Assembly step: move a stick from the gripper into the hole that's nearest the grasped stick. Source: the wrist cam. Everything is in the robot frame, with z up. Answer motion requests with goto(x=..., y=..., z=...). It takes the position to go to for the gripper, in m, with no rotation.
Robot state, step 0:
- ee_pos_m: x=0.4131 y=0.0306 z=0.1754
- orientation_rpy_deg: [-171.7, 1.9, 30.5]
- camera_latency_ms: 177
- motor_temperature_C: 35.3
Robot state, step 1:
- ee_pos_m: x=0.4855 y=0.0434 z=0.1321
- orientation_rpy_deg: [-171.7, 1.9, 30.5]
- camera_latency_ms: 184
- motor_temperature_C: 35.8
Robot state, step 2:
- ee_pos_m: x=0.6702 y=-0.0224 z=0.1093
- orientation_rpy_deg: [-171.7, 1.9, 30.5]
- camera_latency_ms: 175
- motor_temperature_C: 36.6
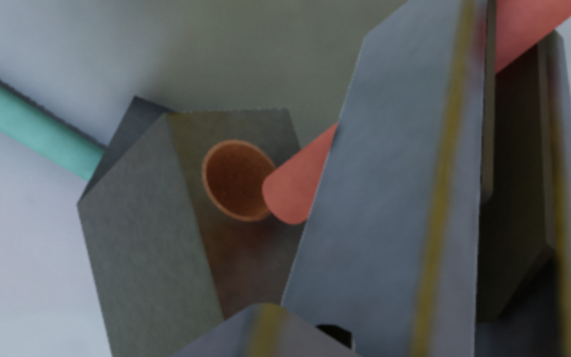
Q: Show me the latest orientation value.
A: [-171.7, 1.9, 30.5]

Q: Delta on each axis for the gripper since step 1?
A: x=0.1847 y=-0.0658 z=-0.0228

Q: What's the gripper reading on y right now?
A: -0.0224
